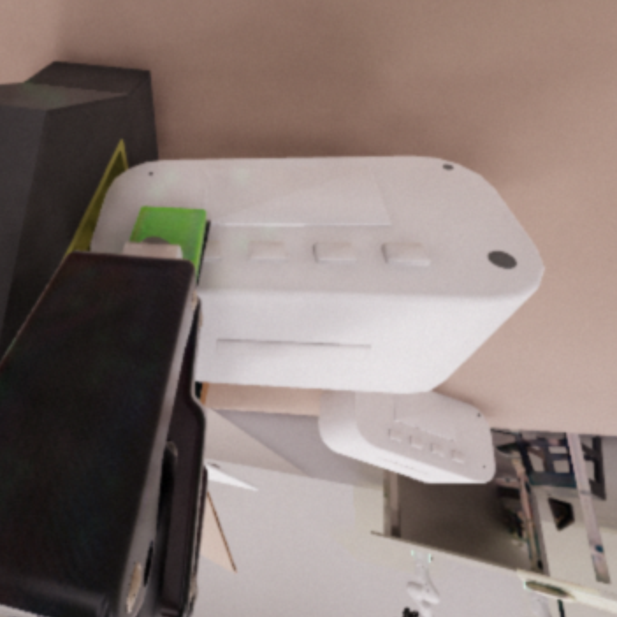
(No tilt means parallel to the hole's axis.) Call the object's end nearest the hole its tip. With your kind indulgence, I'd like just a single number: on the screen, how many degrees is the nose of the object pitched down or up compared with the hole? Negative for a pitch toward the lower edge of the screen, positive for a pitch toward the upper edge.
-10°
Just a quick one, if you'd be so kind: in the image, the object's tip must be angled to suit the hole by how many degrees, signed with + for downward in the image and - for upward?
-10°
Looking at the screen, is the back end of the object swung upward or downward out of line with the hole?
upward
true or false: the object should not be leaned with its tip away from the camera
false
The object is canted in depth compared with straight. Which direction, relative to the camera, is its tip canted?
Toward the camera
